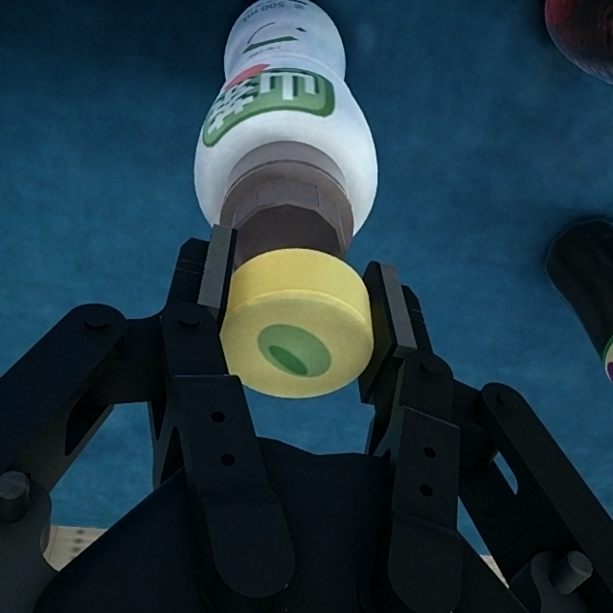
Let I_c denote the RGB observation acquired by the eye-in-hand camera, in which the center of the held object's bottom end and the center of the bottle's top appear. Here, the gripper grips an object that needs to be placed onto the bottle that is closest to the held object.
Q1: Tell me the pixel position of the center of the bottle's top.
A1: (286, 253)
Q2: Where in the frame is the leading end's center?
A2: (295, 303)
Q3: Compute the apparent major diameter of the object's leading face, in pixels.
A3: 146
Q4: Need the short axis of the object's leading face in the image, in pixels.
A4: 106
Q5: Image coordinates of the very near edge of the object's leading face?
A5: (294, 245)
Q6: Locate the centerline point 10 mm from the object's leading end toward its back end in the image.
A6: (295, 329)
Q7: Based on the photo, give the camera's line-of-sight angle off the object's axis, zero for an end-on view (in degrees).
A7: 44
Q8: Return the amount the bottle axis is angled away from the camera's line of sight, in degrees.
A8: 31
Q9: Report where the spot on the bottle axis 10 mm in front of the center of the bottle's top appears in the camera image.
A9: (287, 271)
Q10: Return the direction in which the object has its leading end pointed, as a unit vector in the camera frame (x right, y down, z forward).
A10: [0.00, -0.69, 0.72]
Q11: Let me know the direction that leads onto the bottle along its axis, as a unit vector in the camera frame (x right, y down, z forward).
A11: [-0.03, -0.59, 0.81]
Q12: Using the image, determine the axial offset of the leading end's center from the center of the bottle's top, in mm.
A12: 16.7
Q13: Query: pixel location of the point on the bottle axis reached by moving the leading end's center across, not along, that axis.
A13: (287, 285)
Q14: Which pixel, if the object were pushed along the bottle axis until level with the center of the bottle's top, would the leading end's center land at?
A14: (294, 270)
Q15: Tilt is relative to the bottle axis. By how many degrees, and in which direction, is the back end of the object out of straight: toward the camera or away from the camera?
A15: 8°, away from the camera
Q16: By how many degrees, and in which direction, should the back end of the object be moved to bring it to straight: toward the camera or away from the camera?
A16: 8°, toward the camera
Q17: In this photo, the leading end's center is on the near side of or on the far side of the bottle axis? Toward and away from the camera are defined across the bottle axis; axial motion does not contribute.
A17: far side
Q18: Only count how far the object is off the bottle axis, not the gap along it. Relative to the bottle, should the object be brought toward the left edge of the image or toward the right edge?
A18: It should be brought toward the left edge.
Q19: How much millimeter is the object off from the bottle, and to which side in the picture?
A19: 2.2 mm to the right
